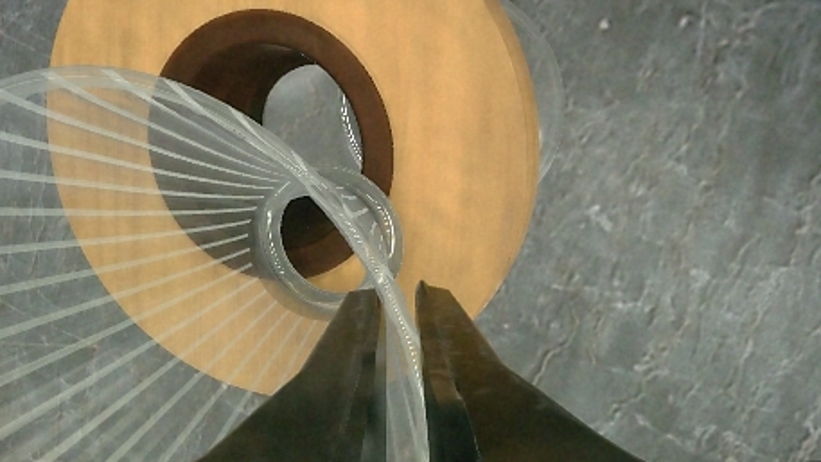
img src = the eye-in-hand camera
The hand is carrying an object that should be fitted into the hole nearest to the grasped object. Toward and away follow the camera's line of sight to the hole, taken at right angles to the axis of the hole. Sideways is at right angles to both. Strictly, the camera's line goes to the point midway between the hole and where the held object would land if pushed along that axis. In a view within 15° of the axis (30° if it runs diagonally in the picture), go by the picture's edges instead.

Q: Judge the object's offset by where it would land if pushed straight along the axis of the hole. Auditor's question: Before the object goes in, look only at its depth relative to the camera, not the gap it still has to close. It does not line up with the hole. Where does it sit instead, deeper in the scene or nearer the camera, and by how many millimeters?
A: Nearer the camera, 6.7 mm
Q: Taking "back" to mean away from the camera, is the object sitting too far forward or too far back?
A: too far forward
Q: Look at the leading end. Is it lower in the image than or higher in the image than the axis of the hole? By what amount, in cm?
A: lower, 2.43 cm
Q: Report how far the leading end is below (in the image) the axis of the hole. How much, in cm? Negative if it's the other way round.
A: 2.43
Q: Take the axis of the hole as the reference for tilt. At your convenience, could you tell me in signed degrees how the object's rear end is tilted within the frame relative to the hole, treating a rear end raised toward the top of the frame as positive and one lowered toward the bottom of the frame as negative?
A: -2.4°
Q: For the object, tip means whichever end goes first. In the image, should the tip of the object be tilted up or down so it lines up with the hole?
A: down
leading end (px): (333, 237)
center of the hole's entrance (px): (264, 149)
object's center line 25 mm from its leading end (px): (283, 274)
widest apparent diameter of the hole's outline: 209 px
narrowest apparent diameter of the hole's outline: 180 px
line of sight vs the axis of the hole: 30.2°
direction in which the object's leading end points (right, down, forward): [0.32, -0.26, 0.91]
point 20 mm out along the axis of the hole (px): (218, 165)
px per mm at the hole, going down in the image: 4.5
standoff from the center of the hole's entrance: 0.13 cm
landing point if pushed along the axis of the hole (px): (336, 235)
